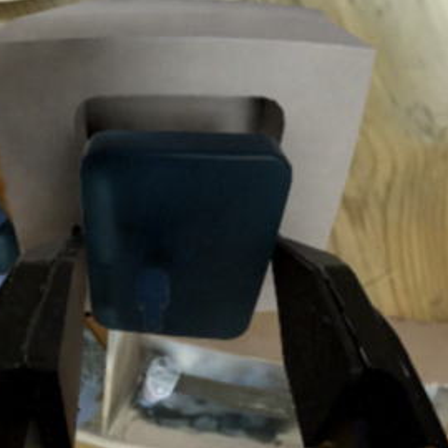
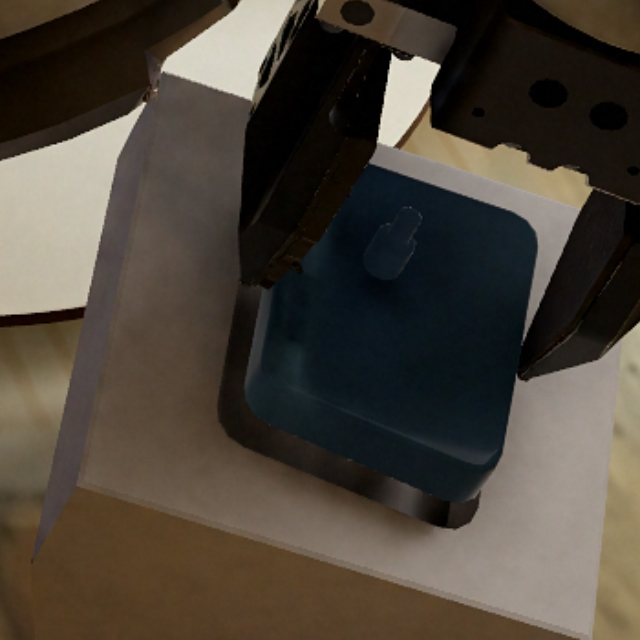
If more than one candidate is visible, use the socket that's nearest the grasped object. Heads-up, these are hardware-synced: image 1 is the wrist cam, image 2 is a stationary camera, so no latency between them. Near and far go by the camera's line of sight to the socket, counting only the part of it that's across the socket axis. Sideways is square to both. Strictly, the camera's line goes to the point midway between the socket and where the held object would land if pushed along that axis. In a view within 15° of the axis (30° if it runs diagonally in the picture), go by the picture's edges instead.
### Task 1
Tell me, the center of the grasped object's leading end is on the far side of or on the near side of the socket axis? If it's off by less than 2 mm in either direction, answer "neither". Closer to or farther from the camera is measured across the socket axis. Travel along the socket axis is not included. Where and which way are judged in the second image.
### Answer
Near side
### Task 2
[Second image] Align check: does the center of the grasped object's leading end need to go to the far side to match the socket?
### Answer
Yes
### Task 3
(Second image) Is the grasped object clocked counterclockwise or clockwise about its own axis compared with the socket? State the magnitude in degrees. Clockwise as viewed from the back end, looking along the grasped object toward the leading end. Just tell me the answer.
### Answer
Clockwise, 1.4 deg
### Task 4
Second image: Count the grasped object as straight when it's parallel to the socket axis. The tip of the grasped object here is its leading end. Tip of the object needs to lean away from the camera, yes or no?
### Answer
Yes
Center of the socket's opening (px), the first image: [177, 208]
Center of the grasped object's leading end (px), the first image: [178, 237]
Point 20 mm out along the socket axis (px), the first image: [182, 259]
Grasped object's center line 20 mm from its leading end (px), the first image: [183, 292]
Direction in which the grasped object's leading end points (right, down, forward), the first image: [0.03, -0.51, 0.86]
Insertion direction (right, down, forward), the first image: [0.03, -0.55, 0.83]
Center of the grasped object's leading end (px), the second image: [383, 340]
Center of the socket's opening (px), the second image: [370, 347]
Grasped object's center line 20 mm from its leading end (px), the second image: [423, 275]
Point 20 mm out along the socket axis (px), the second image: [409, 288]
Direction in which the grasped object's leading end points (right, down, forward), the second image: [-0.35, 0.58, 0.74]
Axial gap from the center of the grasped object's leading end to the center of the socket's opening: 0.79 cm
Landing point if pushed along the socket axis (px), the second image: [367, 363]
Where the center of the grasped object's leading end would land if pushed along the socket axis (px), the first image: [177, 218]
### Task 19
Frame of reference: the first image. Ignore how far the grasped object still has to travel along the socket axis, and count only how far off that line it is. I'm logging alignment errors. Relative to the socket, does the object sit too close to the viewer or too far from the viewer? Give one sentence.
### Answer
It sits too far from the viewer.
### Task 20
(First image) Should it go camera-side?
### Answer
Yes.
